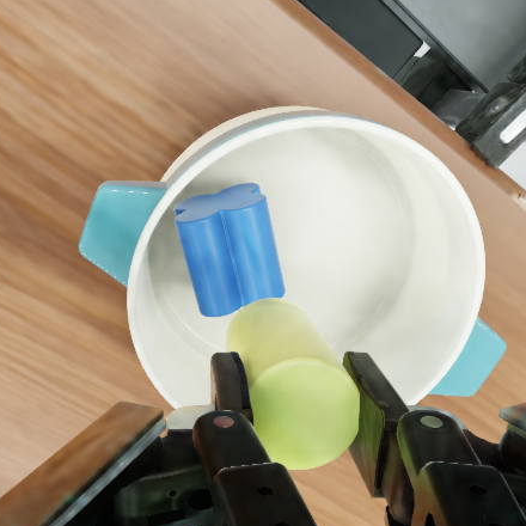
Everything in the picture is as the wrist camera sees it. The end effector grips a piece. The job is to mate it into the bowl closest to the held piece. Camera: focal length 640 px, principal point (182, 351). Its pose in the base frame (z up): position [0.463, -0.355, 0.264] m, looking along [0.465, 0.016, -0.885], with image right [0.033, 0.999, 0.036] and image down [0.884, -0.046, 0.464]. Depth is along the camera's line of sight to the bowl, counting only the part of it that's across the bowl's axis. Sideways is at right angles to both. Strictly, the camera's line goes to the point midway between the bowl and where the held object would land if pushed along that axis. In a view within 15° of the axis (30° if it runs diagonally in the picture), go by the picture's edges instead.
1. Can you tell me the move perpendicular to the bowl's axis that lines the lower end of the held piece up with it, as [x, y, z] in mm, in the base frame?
[-4.6, 15.1, 0.0]
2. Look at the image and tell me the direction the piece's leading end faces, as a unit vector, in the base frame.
[0.15, 0.03, -0.99]
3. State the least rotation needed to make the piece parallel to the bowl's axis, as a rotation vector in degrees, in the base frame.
[-2, 9, 0]
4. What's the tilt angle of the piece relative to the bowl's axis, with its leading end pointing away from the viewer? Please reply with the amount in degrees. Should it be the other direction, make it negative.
+8
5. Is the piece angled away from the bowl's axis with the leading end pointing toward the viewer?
no
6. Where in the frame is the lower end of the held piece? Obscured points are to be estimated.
(270, 341)
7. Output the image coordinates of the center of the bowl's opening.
(306, 305)
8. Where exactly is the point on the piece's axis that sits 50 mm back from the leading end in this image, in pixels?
(295, 403)
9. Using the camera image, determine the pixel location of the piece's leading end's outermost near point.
(252, 301)
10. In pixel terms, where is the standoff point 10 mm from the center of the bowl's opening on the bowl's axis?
(312, 317)
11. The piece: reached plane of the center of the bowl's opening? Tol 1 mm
no
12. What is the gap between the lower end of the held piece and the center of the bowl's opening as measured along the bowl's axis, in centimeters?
1.68 cm
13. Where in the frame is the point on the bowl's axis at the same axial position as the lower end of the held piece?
(316, 326)
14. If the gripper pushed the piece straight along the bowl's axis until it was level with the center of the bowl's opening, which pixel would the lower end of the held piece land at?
(262, 319)
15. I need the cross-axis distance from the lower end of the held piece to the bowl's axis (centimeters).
1.58 cm
